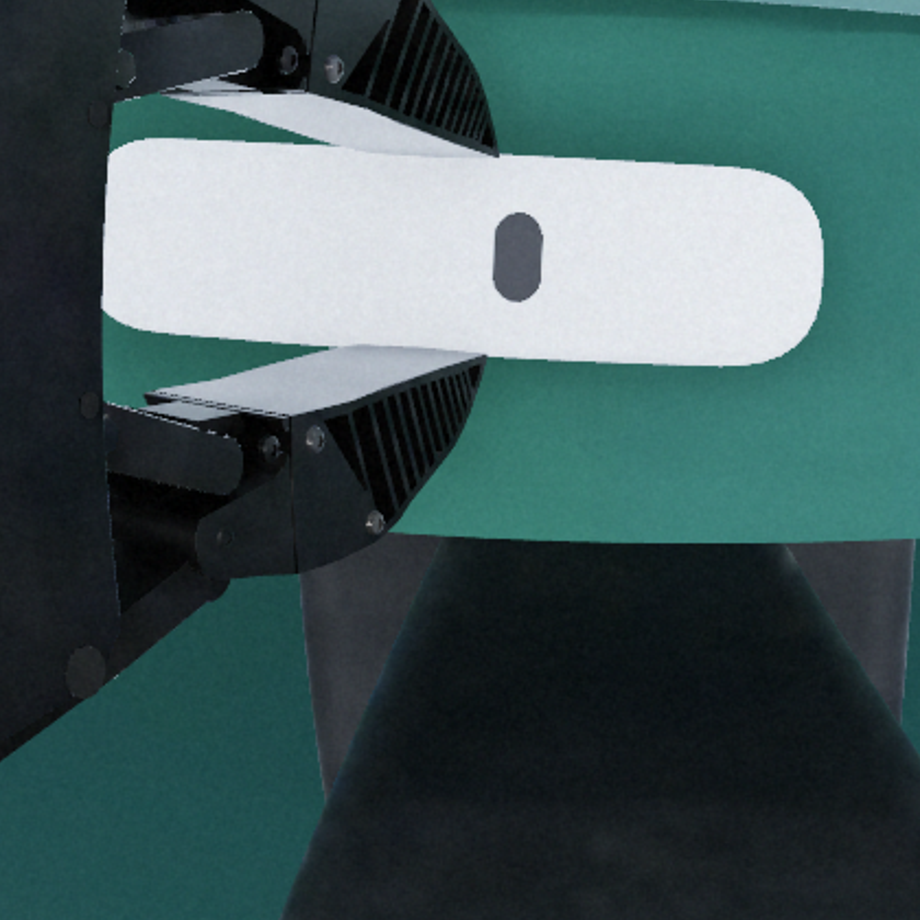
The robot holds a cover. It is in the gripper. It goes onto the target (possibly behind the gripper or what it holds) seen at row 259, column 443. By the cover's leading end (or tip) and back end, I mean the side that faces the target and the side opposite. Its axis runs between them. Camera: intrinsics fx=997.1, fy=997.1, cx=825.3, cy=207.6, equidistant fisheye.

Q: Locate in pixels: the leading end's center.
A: (429, 251)
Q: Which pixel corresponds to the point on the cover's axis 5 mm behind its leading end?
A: (425, 252)
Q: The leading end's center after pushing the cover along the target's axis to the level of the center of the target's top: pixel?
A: (431, 251)
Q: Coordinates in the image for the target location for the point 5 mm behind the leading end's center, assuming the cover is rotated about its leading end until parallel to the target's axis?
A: (425, 252)
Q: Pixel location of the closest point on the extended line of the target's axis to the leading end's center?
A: (441, 259)
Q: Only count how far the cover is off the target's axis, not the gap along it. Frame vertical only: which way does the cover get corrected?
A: Toward the bottom
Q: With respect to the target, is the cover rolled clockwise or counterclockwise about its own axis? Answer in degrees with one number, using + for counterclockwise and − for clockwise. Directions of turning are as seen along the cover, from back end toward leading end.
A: 0
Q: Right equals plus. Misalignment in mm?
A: -2.4 mm
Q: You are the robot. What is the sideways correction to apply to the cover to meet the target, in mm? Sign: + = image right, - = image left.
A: +2.4 mm
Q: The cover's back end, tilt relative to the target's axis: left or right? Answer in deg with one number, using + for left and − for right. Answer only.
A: 1
